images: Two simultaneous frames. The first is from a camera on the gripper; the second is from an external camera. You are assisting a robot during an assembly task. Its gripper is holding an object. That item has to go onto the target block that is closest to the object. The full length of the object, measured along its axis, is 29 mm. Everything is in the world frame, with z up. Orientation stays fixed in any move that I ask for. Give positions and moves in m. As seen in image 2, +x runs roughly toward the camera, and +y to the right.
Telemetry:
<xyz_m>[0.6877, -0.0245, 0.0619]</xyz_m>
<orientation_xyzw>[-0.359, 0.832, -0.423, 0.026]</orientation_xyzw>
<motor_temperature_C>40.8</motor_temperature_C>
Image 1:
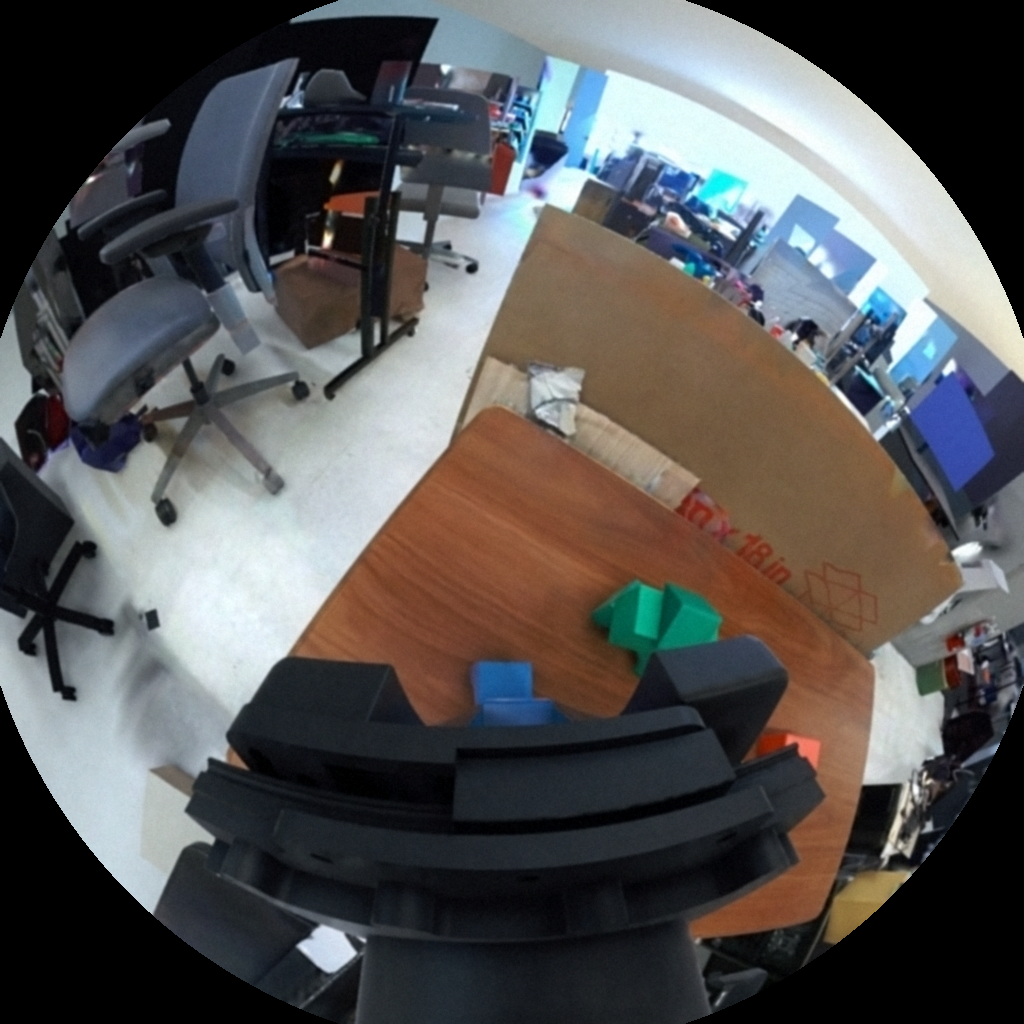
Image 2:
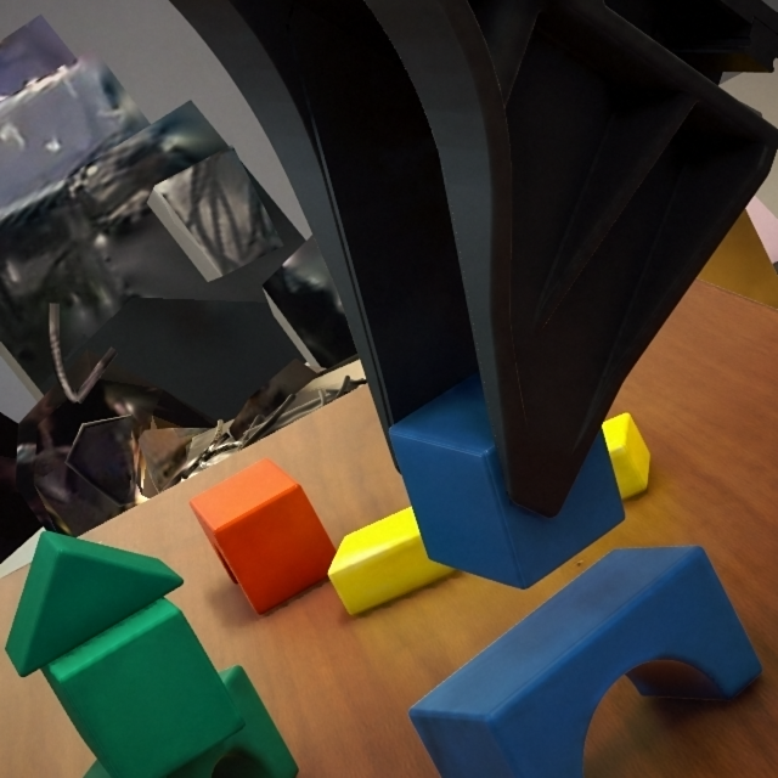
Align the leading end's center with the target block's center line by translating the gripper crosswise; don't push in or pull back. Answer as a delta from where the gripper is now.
[0.0030, -0.0025, 0.0000]
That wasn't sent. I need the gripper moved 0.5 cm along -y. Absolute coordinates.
[0.6877, -0.0295, 0.0619]
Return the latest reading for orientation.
[-0.359, 0.832, -0.423, 0.026]
